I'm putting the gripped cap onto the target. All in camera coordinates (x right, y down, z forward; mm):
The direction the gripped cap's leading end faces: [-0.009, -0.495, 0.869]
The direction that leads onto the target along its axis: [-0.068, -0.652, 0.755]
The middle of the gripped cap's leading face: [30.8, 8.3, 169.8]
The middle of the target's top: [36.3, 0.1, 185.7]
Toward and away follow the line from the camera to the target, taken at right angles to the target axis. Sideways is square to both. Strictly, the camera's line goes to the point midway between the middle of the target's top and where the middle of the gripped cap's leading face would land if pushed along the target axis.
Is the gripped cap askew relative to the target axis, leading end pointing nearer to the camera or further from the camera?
Further

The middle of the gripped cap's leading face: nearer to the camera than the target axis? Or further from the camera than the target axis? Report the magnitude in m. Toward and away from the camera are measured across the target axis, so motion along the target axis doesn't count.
Nearer, 0.0062 m

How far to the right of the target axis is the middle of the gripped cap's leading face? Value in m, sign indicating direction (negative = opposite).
-0.0049
